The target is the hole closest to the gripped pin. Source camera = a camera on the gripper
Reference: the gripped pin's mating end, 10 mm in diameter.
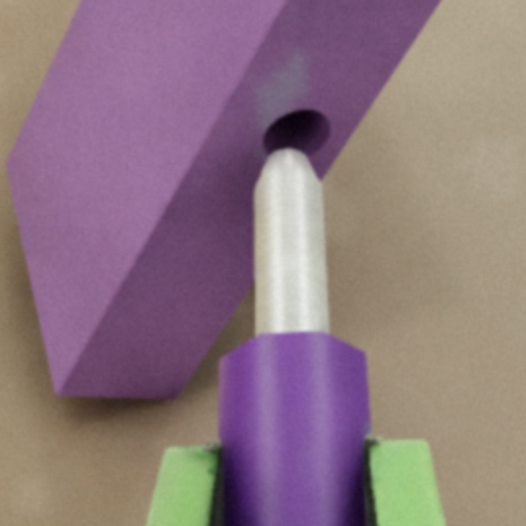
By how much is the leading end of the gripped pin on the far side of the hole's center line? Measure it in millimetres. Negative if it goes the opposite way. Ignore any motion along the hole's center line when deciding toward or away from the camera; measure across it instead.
-2.4

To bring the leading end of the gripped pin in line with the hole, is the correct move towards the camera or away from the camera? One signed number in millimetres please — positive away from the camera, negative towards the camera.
2.4

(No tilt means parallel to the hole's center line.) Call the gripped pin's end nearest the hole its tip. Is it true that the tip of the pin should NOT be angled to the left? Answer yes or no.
no

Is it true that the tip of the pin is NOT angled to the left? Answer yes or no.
yes
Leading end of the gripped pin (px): [287, 160]
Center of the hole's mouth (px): [296, 136]
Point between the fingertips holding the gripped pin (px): [298, 524]
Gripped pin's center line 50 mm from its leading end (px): [296, 464]
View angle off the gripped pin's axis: 49.5°
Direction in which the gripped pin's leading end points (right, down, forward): [-0.04, -0.77, 0.63]
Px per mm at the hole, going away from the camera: 4.3
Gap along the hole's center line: 6.0 mm
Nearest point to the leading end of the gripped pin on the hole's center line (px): [308, 163]
